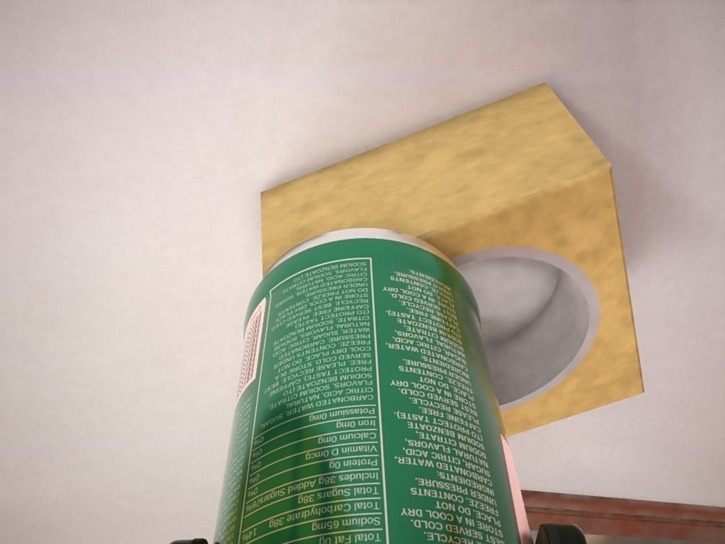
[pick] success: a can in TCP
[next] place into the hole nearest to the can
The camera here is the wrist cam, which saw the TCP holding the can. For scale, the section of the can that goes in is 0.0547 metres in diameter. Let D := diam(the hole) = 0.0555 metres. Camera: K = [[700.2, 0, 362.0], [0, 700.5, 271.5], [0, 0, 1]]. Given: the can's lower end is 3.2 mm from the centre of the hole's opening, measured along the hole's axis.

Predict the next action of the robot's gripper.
Swing the can's back end 6.0° right, pivoting on its leading end. Shift the can 27.8 mm right and 24.9 mm away from the camera. Then slide it straight in.
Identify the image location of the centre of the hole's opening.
(486, 340)
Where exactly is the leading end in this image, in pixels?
(362, 311)
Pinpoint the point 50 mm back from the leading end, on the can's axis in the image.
(369, 499)
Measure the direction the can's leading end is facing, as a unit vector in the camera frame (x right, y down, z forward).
[-0.03, -0.65, 0.76]
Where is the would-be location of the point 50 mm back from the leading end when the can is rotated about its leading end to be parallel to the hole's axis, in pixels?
(396, 491)
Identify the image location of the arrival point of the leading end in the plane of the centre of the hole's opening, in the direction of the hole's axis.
(360, 303)
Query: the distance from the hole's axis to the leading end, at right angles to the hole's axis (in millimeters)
37.3 mm
